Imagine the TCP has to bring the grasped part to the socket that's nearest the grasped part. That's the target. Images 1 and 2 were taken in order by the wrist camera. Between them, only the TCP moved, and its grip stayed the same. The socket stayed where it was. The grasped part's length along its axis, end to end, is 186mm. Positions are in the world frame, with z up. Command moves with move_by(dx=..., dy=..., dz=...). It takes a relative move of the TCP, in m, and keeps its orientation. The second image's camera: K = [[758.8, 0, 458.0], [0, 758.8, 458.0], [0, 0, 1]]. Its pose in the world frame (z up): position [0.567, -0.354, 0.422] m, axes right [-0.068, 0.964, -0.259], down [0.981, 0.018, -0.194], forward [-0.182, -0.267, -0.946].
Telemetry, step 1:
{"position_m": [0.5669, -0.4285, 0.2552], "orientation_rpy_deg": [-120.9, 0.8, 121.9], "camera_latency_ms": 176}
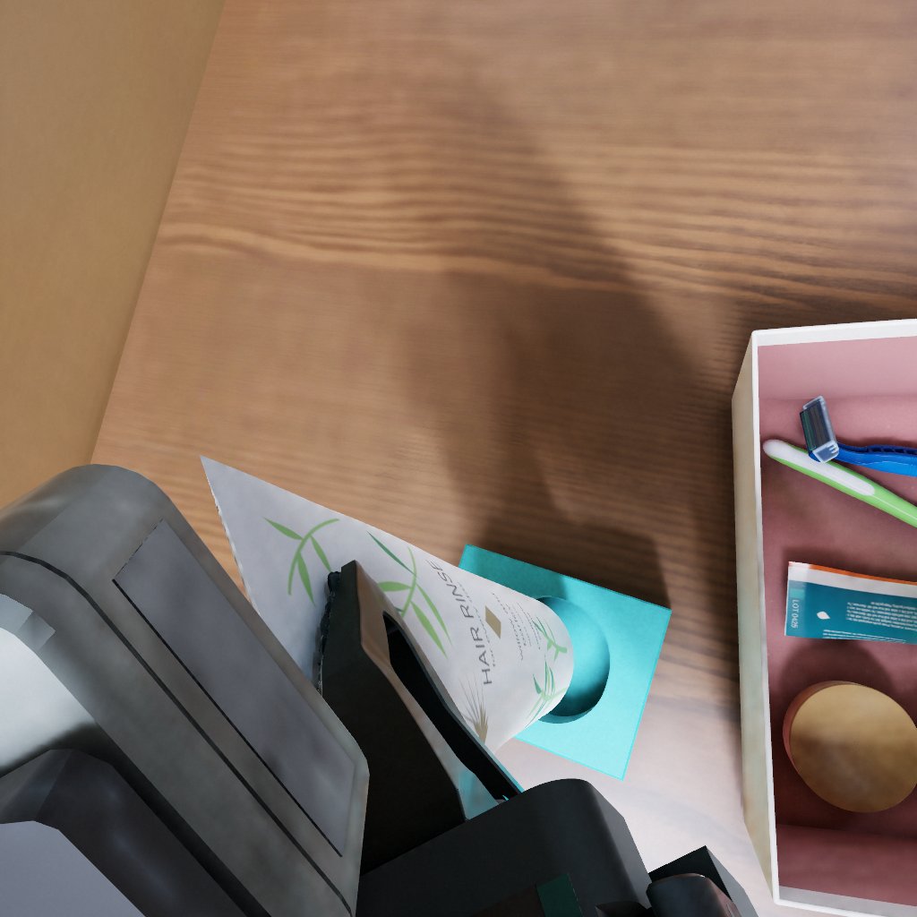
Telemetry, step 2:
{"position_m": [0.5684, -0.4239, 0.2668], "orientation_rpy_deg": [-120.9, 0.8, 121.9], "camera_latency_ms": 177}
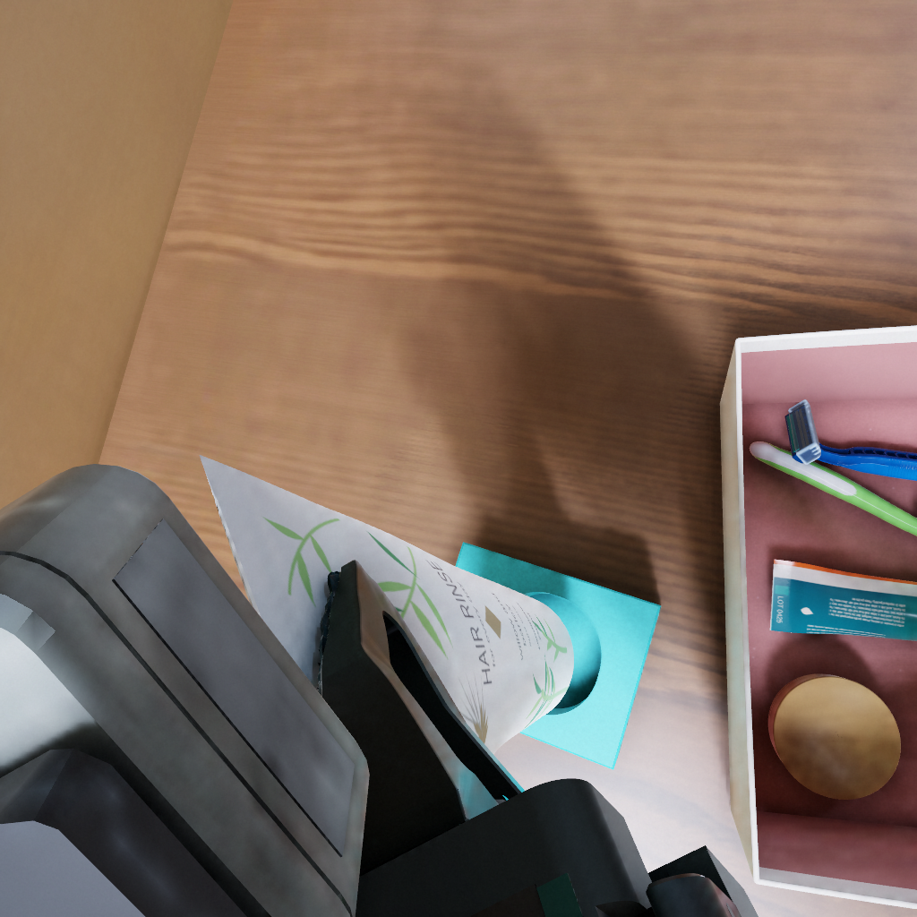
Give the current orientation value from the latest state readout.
[-120.9, 0.8, 121.9]
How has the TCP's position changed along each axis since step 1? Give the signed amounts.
[0.0015, 0.0046, 0.0116]
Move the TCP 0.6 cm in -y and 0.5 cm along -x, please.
move_by(dx=-0.0050, dy=-0.0060, dz=0.0000)
